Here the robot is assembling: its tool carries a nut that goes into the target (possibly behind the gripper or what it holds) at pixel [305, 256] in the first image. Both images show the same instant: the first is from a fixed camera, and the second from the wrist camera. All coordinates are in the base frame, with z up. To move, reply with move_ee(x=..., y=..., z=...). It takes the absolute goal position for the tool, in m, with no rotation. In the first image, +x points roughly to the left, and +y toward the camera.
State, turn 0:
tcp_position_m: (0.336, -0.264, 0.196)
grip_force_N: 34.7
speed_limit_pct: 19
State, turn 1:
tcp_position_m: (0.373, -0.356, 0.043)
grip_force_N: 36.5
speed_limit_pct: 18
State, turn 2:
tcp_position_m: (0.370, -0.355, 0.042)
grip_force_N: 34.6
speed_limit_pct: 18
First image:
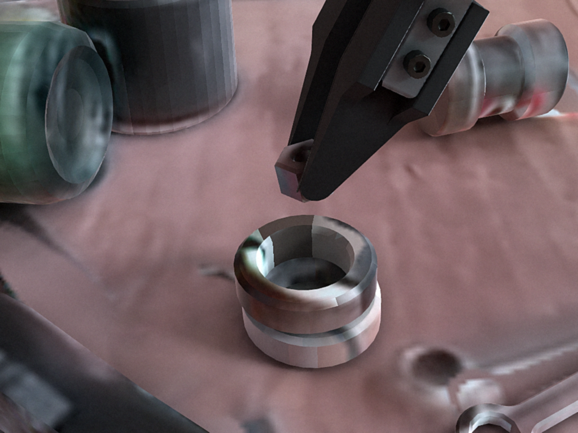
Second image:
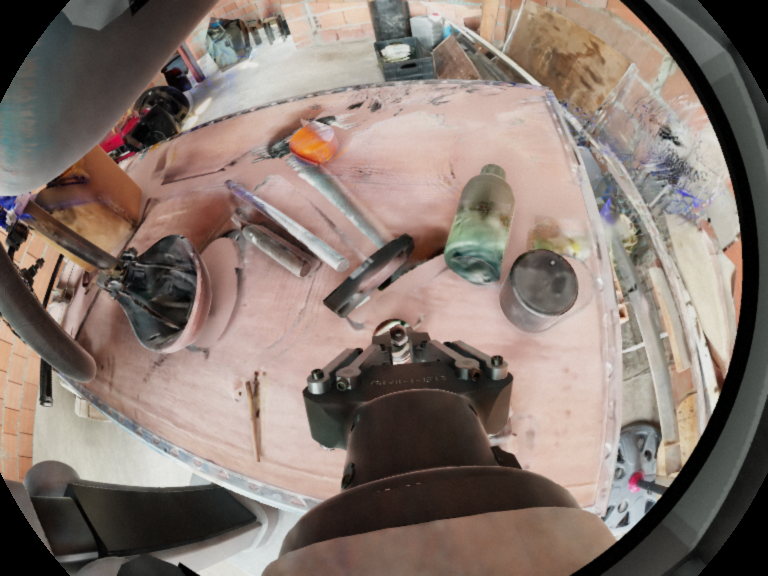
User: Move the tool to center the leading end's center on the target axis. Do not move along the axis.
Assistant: move_ee(x=0.372, y=-0.348, z=0.042)
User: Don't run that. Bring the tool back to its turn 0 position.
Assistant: move_ee(x=0.336, y=-0.264, z=0.196)
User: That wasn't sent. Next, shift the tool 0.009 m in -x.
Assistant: move_ee(x=0.361, y=-0.355, z=0.042)
